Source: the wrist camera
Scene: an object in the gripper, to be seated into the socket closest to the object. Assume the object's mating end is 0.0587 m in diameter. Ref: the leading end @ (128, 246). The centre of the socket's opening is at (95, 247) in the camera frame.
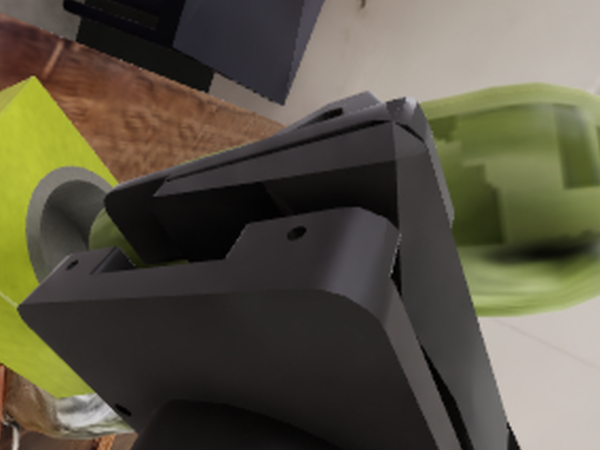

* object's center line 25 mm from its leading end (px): (164, 242)
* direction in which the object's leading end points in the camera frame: [-0.81, 0.09, 0.58]
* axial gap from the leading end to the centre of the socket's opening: 8.3 mm
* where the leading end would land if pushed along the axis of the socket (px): (114, 250)
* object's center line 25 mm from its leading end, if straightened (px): (173, 234)
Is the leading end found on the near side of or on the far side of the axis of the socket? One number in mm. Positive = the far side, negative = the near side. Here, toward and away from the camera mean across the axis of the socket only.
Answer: 12.4
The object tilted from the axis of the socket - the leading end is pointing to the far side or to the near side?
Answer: far side
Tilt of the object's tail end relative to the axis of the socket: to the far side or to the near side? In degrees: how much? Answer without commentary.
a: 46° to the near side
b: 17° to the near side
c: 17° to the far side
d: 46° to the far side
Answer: b
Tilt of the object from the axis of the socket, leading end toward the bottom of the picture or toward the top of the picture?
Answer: up
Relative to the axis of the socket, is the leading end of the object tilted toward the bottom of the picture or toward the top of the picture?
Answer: up
